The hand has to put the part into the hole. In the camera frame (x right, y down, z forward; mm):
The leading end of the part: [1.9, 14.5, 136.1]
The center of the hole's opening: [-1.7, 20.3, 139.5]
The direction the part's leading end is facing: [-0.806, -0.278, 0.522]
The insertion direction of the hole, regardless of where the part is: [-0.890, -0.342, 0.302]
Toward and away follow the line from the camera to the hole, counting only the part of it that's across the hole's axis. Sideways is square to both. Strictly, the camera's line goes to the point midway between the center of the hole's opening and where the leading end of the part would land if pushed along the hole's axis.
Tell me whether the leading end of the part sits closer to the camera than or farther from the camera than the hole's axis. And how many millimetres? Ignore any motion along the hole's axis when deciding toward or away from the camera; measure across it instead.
3.6 mm closer

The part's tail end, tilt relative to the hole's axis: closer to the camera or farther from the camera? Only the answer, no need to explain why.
Closer

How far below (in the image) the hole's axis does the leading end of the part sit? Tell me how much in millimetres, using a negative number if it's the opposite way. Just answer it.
-6.3
